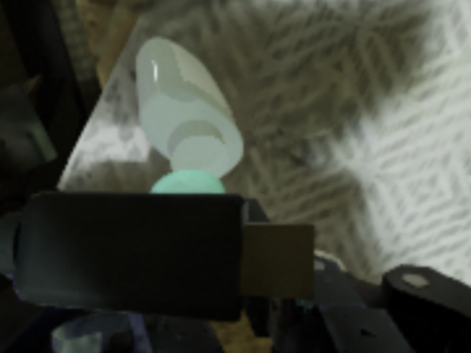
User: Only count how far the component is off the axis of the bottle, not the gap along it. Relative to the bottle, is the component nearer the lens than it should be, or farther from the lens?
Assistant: Farther

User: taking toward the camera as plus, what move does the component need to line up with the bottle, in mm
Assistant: +5.5 mm

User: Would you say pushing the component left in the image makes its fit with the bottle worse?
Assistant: Yes

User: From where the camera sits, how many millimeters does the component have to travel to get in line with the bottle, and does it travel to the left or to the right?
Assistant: 6.4 mm, to the right

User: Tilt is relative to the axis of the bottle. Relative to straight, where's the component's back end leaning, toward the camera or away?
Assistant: It's leaning away from the camera.
